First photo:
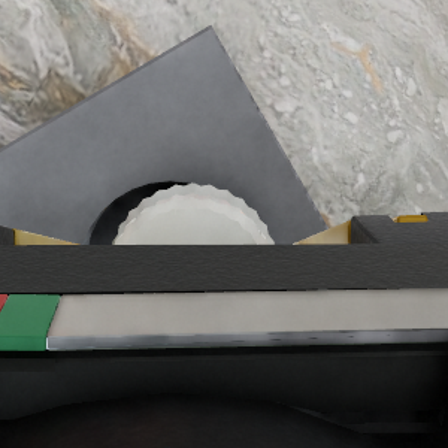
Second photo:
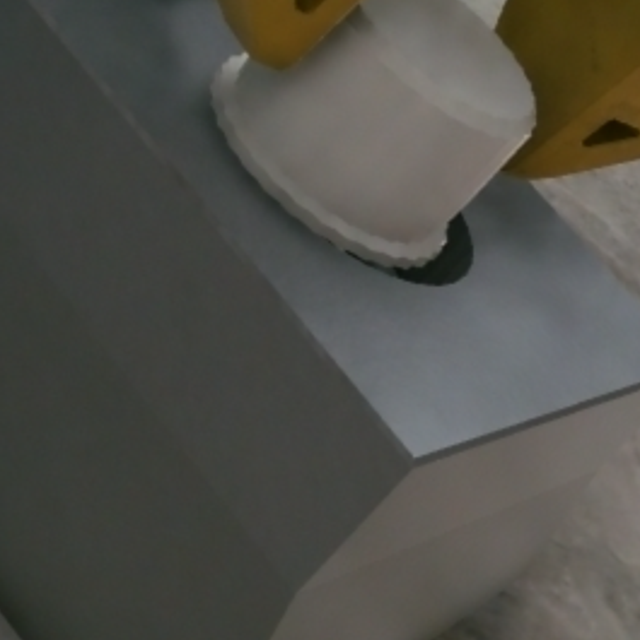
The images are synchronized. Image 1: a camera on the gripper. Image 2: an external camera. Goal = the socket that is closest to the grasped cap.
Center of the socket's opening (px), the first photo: [170, 273]
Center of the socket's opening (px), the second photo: [349, 171]
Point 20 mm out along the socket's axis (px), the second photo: [453, 48]

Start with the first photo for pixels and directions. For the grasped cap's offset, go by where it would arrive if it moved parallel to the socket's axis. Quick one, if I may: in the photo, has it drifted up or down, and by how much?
Up, 1.5 mm

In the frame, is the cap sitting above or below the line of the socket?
Above
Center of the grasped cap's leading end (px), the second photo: [328, 162]
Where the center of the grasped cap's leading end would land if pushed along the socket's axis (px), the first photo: [193, 266]
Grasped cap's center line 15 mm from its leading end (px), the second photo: [408, 71]
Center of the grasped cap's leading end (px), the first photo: [193, 266]
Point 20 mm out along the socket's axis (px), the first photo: [167, 295]
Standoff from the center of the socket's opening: 0.9 mm
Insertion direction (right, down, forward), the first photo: [0.02, -0.04, 1.00]
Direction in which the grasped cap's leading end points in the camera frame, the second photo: [-0.63, 0.68, 0.39]
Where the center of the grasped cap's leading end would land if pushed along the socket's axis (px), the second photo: [323, 168]

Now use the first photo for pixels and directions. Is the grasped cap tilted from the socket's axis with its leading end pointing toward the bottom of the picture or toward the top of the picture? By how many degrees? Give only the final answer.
1° down
